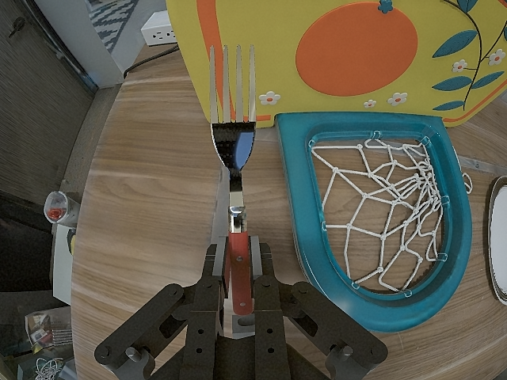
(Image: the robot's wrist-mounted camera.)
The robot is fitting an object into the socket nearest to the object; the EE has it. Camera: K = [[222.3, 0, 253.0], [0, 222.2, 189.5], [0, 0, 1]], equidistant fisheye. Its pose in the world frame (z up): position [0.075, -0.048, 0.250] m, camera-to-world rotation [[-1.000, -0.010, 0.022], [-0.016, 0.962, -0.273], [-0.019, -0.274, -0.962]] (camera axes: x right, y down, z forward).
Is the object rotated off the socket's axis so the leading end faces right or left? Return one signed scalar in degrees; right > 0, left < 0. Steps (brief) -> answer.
Leading end at [243, 313]
50 mm back along its center line: [240, 272]
If it were straight, that would be at [238, 269]
The difference has a component of 1.4 px right
At about 1.37 px/mm, that's 1.4 / 1.37 = 1.0 mm
Its rear end leans asin(1.0 / 50) = 1° that way, so its leading end points left
Answer: -1
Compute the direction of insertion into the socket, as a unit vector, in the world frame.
[-0.05, 0.84, -0.55]
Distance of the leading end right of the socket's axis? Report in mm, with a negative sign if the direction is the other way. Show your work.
Leading end at [243, 313], socket at [247, 321]
Gap along the axis ≈ 17.6 mm
Pushed straight in, it lands at [244, 325]
Its miss has a component of 3.0 px left
Scale that way ≈ 1.09 px/mm
Offset = 3.0 / 1.09 = 2.8 mm
Answer: -2.8
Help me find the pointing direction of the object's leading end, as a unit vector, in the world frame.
[-0.02, 0.79, -0.61]
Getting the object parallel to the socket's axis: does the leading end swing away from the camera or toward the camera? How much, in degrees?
toward, 5°
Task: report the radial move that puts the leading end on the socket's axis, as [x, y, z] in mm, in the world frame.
[-2.2, -2.6, -3.8]
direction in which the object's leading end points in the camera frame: [0.01, 0.93, 0.37]
